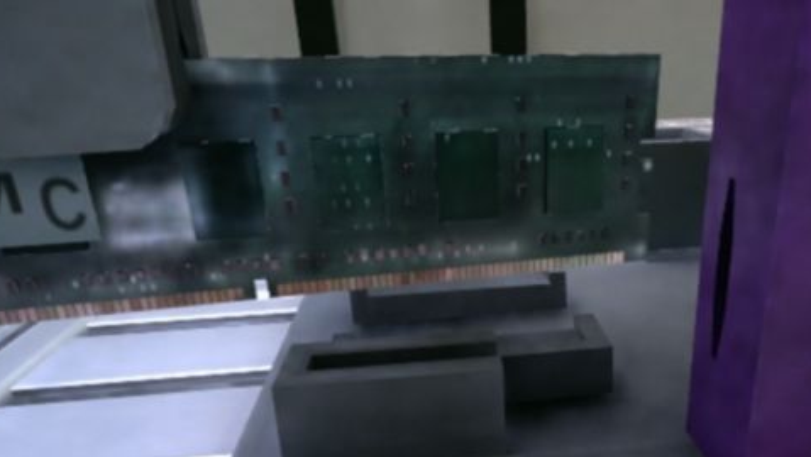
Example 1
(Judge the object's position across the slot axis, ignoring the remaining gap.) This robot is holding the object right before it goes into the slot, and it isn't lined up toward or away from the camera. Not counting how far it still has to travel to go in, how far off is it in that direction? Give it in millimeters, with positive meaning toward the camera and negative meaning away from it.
+8 mm
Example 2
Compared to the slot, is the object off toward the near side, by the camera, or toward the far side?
Toward the near side, 8 mm.
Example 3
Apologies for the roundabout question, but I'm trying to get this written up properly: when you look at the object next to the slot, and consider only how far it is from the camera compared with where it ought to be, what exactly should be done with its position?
Move it farther from the camera
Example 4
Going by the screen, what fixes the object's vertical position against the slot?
Bring it lower
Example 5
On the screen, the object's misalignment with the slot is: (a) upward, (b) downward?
(a) upward
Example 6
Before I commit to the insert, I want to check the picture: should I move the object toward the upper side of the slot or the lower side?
Move it toward the lower side in the picture.
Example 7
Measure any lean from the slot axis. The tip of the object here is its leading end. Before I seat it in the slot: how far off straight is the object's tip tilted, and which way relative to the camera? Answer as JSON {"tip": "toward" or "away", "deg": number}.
{"tip": "away", "deg": 7.8}
